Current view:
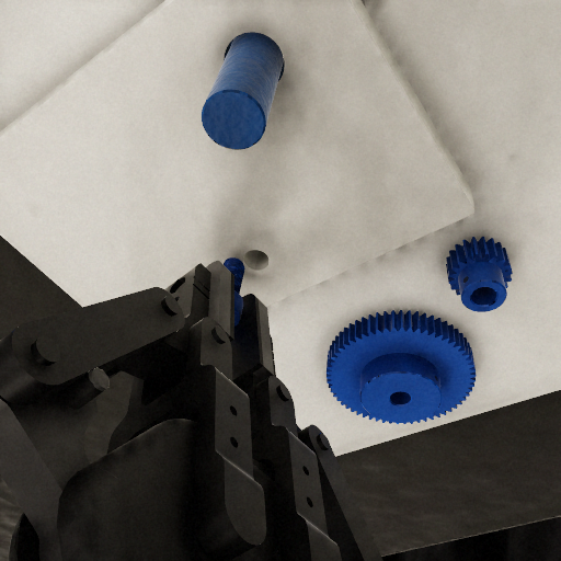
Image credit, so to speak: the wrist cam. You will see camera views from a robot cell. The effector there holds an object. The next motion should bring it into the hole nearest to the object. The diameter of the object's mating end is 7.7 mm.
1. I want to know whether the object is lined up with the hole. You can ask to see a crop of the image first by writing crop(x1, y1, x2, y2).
crop(160, 220, 280, 340)
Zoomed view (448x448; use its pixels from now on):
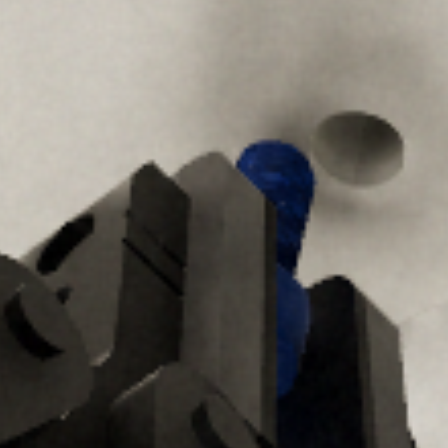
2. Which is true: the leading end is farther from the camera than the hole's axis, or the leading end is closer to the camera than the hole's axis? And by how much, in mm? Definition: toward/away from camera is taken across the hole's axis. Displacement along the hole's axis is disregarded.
Farther, 2.0 mm
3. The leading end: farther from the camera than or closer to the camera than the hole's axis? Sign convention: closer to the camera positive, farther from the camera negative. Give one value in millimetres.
-2.0
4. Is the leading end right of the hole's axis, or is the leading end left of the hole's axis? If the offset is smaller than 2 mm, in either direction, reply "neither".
Left
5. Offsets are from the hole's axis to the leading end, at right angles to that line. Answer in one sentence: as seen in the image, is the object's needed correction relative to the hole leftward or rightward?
Its needed correction is rightward.
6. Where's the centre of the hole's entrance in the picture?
[358, 151]
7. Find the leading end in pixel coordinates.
[276, 172]
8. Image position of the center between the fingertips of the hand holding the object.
[219, 336]
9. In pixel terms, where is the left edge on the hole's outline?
[312, 140]
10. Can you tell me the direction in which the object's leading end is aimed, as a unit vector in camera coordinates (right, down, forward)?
[0.10, -0.63, 0.77]
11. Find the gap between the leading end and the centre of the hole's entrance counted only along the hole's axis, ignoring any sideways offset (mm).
3.4 mm
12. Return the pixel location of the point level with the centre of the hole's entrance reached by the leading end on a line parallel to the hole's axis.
[282, 149]
